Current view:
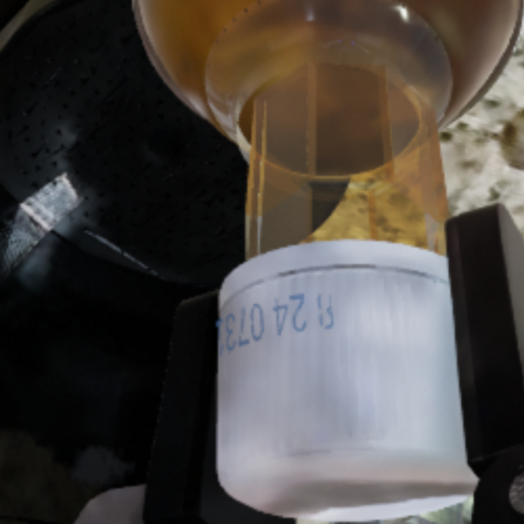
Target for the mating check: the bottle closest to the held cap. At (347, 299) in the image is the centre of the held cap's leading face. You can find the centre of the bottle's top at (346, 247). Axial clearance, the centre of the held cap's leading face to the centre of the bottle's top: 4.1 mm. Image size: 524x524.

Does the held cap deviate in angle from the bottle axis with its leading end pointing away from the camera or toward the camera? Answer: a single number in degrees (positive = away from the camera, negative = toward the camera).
-15
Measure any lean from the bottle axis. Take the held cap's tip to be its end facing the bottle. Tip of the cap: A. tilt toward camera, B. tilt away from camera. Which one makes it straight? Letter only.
B
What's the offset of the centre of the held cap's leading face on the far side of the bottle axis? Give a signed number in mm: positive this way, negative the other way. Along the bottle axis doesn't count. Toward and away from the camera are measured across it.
4.9
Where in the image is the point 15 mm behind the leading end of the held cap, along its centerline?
(352, 413)
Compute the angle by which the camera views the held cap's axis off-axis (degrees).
64
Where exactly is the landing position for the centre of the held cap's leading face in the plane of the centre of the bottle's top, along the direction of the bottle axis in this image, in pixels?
(346, 274)
